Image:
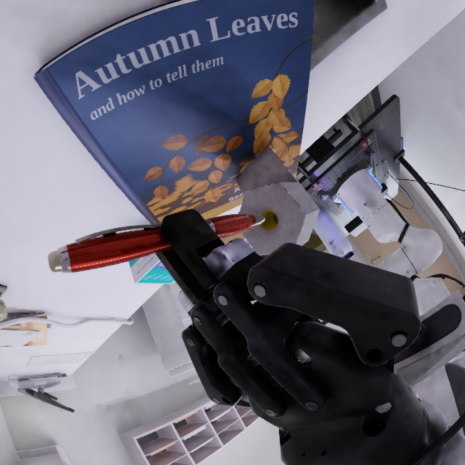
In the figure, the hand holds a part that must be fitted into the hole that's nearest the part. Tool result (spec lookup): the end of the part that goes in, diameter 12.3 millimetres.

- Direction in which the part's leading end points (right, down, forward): [0.67, -0.15, 0.73]
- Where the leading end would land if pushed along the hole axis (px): (270, 216)
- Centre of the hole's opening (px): (268, 220)
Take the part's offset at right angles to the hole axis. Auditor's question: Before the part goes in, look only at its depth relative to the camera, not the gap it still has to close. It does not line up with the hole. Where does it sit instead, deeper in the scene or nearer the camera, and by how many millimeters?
Nearer the camera, 2.9 mm
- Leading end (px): (263, 218)
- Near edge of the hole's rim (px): (277, 217)
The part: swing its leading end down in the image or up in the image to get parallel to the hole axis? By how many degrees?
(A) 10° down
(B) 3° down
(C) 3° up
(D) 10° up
C
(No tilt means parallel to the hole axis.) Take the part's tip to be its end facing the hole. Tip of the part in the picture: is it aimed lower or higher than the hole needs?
lower
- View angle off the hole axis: 27°
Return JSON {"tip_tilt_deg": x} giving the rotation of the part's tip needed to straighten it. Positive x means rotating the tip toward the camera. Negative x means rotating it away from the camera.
{"tip_tilt_deg": -7}
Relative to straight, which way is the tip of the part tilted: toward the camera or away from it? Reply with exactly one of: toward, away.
toward
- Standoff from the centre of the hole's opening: 12.4 mm
